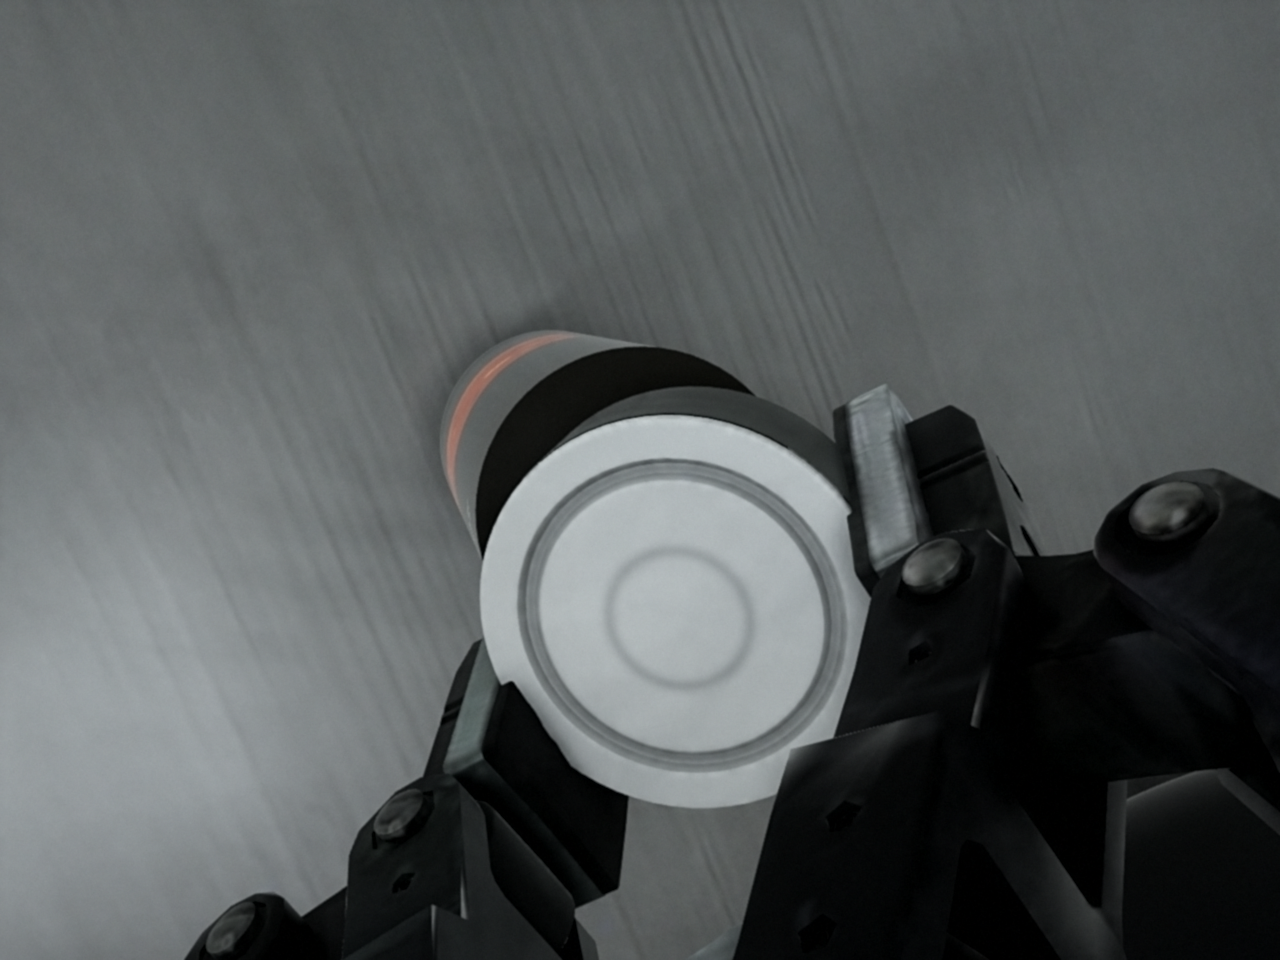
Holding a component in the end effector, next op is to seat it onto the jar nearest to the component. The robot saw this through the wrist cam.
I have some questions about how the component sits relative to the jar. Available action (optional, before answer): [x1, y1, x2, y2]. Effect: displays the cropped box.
[230, 240, 950, 960]
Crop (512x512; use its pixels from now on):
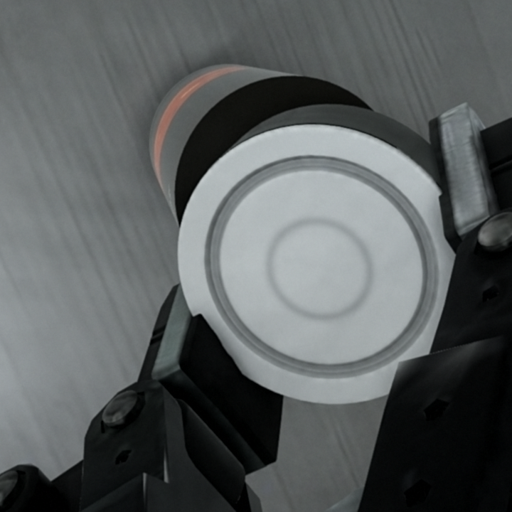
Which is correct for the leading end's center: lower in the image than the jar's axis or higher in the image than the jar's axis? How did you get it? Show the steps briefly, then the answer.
Leading end at (335,238), jar at (292,192)
Gap along the axis ≈ 27.1 mm
Pushed straight on, it lands at (299,209)
Its miss has a component of 16.9 px down in the image
Scale that way ≈ 5.71 px/mm
Offset = 16.9 / 5.71 = 3.0 mm
So: Lower
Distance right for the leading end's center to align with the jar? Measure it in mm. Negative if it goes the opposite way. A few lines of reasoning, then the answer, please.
Leading end at (335,238), jar at (292,192)
Gap along the axis ≈ 27.1 mm
Pushed straight on, it lands at (299,209)
Its miss has a component of 7.0 px right
Scale that way ≈ 5.67 px/mm
Offset = 7.0 / 5.67 = 1.2 mm
So: -1.2
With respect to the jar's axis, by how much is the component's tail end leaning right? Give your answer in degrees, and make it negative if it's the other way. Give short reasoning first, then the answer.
Leading end at (335,238)
10 mm back along its center line: (322,262)
If it were straight, that would be at (352,252)
The difference has a component of 27.9 px left
At about 7.02 px/mm, that's 27.9 / 7.02 = 4.0 mm
Its tail end leans asin(4.0 / 10) = 24° that way, so its leading end points right
So: -24
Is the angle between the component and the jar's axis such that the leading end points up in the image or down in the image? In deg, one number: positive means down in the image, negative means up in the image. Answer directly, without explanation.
-9
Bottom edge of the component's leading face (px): (338,364)
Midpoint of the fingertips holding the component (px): (357,211)
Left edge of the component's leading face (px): (203,224)
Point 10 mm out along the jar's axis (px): (303,201)
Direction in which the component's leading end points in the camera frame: [0.22, -0.27, 0.94]
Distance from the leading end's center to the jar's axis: 3.2 mm
